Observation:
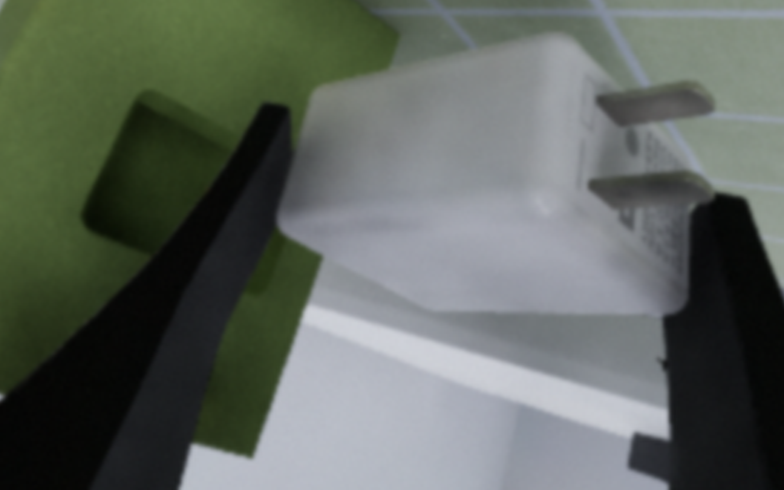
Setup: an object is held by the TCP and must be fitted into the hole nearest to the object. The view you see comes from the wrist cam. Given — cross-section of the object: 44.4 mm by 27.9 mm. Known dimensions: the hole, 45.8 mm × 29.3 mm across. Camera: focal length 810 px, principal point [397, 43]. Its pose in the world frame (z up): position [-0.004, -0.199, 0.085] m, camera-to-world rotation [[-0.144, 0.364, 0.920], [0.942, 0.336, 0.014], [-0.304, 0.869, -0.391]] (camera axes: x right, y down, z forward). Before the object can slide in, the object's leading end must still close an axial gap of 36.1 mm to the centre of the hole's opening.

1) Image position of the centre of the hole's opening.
[205, 196]
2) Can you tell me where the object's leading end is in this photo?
[369, 202]
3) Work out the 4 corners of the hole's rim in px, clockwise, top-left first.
[142, 82], [310, 174], [263, 301], [74, 224]
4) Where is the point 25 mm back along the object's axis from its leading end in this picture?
[479, 191]
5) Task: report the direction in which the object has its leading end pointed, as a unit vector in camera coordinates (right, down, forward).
[-0.75, 0.19, 0.63]
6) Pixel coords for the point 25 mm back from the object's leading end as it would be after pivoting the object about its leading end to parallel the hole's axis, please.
[470, 211]
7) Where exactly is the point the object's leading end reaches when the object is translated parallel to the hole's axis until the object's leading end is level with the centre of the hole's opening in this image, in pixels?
[259, 192]
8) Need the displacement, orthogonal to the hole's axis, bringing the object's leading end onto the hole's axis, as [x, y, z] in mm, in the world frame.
[-7.3, -9.5, 5.7]
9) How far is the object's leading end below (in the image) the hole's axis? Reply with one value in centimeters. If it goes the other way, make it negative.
-0.2
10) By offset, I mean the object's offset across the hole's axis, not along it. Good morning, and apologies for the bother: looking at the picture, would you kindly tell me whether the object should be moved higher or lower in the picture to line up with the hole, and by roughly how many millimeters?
Lower, by 2 mm
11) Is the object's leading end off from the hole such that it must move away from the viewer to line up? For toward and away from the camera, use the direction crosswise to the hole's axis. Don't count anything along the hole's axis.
No
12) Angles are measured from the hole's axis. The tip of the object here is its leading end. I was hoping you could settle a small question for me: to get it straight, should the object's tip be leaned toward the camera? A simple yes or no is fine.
No
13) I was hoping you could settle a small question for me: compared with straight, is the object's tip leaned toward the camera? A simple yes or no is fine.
Yes
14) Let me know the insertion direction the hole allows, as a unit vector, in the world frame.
[0.79, -0.61, 0.00]
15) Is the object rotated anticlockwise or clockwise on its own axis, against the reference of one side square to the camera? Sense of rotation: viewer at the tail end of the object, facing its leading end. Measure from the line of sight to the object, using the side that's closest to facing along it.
Clockwise
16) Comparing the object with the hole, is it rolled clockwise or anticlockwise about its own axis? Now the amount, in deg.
1° clockwise
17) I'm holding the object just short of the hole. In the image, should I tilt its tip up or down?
Up
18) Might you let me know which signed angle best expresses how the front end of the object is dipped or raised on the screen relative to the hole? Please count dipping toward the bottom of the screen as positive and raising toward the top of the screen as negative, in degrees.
+8°
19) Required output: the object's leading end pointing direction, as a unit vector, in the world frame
[0.76, -0.64, 0.15]
